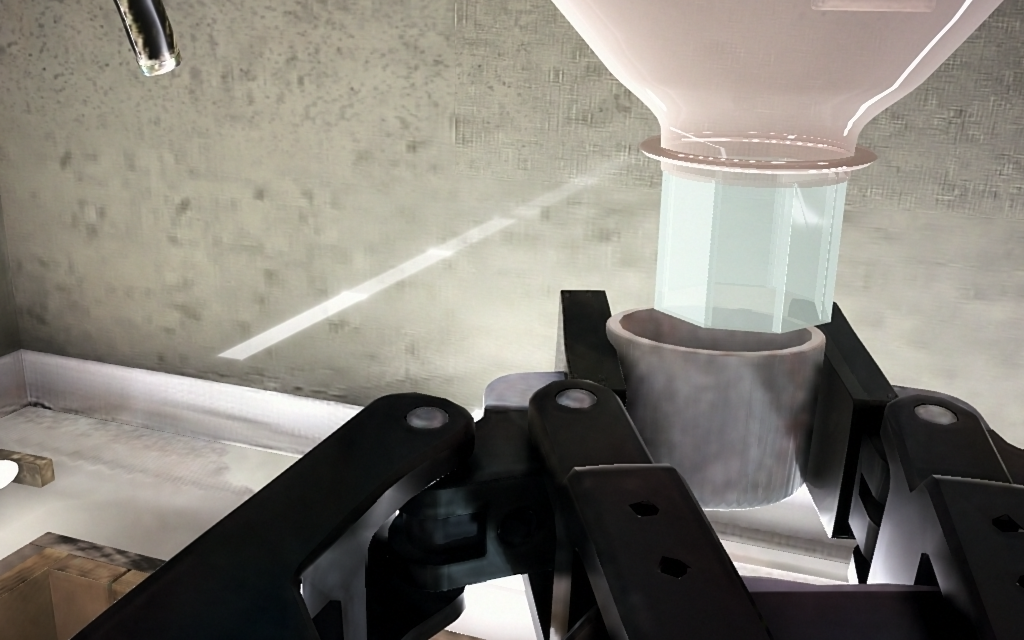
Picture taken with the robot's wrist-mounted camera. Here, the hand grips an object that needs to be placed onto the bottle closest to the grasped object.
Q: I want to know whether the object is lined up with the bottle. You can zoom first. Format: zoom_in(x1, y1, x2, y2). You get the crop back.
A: zoom_in(400, 190, 850, 640)
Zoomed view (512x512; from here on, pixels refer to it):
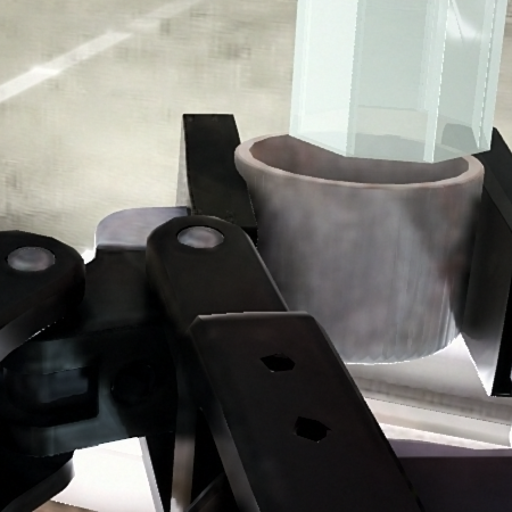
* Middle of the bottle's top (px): (386, 130)
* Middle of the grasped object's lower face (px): (357, 154)
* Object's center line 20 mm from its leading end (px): (344, 297)
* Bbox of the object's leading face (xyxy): [235, 126, 484, 187]
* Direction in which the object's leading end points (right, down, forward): [0.04, -0.97, -0.24]
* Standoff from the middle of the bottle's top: 2.8 mm
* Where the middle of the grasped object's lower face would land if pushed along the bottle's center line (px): (359, 133)

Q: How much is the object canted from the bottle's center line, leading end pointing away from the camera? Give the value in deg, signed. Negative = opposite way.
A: +3.8

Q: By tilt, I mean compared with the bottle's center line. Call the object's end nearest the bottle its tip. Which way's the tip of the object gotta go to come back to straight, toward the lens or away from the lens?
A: Toward

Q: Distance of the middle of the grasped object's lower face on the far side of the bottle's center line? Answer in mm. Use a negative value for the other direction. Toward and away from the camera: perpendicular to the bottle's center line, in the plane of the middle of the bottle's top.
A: -2.4
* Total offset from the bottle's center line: 4.2 mm
